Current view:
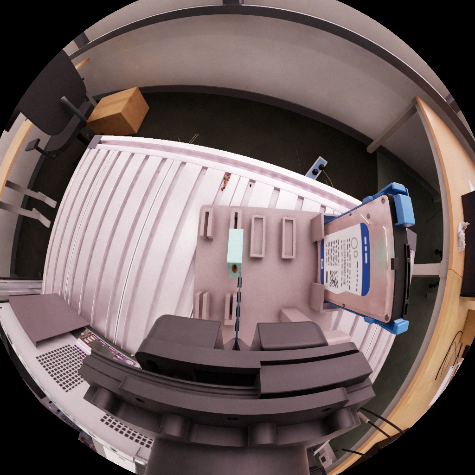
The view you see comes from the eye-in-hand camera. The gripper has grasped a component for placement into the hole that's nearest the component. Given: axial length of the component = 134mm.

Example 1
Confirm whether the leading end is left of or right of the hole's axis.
Right
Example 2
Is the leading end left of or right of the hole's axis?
Right
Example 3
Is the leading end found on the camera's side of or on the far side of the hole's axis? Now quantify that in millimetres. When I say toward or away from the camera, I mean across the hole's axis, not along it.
Can't tell exactly from this view: somewhere between 3.0 mm to the camera's side and 14.0 mm to the far side. I'd look again from closer, or from another side.
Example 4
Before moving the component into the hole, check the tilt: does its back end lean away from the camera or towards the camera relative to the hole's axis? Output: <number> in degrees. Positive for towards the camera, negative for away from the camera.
-8
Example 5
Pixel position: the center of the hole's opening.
x=234, y=269
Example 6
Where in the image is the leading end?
x=240, y=272
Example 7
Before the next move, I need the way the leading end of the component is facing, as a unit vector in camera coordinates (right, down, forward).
[0.06, -0.97, 0.26]
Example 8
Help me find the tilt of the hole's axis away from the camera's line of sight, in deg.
77°
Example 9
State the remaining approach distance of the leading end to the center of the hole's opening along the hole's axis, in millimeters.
3.2 mm
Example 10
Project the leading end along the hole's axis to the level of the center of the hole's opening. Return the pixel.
x=240, y=269
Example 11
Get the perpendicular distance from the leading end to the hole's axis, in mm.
5.3 mm
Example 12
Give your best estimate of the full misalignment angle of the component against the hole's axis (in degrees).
8°
